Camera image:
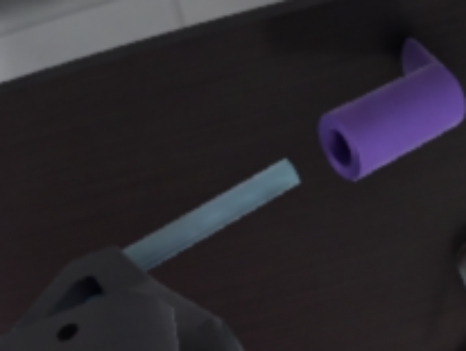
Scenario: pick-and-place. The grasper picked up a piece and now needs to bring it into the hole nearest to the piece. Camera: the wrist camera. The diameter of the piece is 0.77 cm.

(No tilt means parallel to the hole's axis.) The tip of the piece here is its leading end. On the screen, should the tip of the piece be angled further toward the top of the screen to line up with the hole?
No

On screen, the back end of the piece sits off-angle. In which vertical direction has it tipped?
Down

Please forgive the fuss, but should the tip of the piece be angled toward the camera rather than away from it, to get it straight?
No
